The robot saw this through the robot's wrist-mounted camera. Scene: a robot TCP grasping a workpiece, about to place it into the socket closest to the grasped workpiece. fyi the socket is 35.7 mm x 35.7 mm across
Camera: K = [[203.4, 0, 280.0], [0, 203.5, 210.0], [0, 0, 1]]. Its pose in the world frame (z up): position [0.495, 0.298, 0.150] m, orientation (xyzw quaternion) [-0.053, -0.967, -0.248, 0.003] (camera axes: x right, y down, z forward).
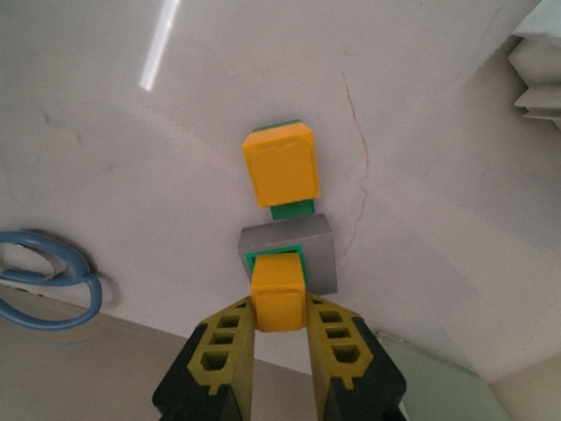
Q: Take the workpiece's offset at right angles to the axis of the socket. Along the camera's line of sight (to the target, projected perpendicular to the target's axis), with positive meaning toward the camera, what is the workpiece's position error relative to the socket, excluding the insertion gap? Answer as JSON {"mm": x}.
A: {"mm": 1.9}

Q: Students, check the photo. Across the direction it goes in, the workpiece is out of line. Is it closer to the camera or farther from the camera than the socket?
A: Closer

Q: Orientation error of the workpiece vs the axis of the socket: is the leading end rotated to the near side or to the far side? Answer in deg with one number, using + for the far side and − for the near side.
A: +12

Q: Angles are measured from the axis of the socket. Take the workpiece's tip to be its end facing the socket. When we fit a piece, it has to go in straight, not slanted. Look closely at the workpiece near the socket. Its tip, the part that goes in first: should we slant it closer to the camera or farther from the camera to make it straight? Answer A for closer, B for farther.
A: A

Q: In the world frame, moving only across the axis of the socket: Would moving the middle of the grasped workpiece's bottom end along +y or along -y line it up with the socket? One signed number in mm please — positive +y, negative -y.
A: +1.9

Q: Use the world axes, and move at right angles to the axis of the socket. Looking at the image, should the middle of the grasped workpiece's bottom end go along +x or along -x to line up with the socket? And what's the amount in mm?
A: 0.4 mm +x

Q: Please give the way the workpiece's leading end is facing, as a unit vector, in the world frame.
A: [0.01, 0.21, -0.98]

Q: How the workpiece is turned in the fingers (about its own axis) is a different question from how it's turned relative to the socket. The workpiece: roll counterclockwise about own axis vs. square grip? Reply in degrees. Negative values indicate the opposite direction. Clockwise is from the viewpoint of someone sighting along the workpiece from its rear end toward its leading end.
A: +1

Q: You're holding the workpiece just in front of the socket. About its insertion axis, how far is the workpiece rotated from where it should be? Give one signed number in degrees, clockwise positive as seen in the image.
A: +8°

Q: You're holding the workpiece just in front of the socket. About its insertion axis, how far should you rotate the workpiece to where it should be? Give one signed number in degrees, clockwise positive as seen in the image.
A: -8°

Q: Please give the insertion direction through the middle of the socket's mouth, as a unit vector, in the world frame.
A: [0.00, 0.00, -1.00]

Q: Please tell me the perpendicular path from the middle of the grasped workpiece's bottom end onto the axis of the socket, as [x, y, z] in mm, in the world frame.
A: [0.4, 1.9, 0.0]
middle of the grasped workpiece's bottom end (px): [278, 271]
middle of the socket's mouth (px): [278, 270]
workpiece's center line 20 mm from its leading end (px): [279, 288]
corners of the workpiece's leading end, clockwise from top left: [256, 254], [298, 252], [299, 287], [260, 290]
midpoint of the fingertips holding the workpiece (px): [280, 296]
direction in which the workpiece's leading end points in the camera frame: [-0.01, -0.28, 0.96]
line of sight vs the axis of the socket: 45°
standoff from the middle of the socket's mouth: 3.7 mm
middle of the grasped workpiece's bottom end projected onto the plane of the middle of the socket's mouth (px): [278, 268]
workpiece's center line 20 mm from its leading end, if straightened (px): [279, 293]
